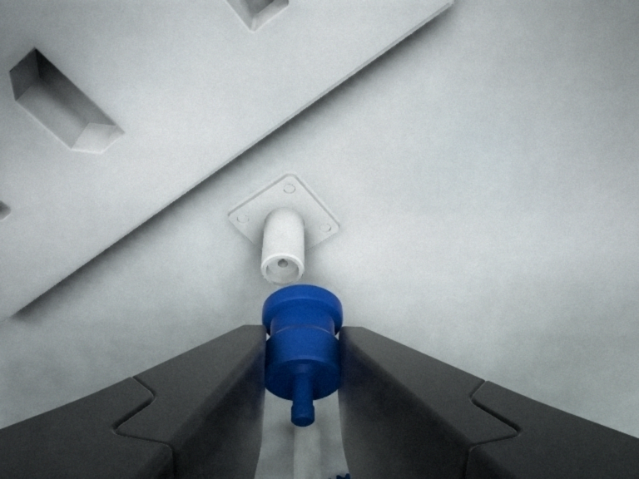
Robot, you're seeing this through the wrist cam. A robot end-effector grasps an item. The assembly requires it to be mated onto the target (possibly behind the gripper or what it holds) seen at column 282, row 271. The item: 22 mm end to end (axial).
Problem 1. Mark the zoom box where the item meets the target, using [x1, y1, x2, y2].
[130, 209, 400, 479]
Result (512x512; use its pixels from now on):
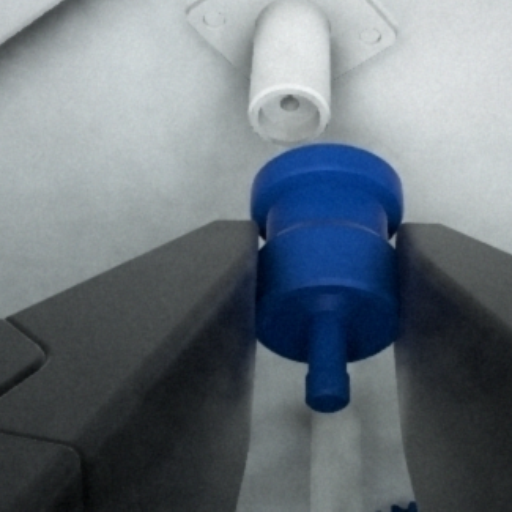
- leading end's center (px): (327, 190)
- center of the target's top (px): (289, 118)
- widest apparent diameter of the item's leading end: 151 px
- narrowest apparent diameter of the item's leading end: 96 px
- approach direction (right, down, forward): [-0.03, -0.61, 0.79]
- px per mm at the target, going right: 10.0
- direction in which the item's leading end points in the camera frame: [-0.02, -0.69, 0.72]
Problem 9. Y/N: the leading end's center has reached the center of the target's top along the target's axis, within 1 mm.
no
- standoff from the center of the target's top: 8 mm
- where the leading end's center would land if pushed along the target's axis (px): (326, 136)
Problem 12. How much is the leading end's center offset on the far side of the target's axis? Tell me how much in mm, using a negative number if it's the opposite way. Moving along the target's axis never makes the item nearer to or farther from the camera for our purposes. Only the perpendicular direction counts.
+2
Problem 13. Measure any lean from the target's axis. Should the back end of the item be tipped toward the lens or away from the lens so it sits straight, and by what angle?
Toward the lens, 6°
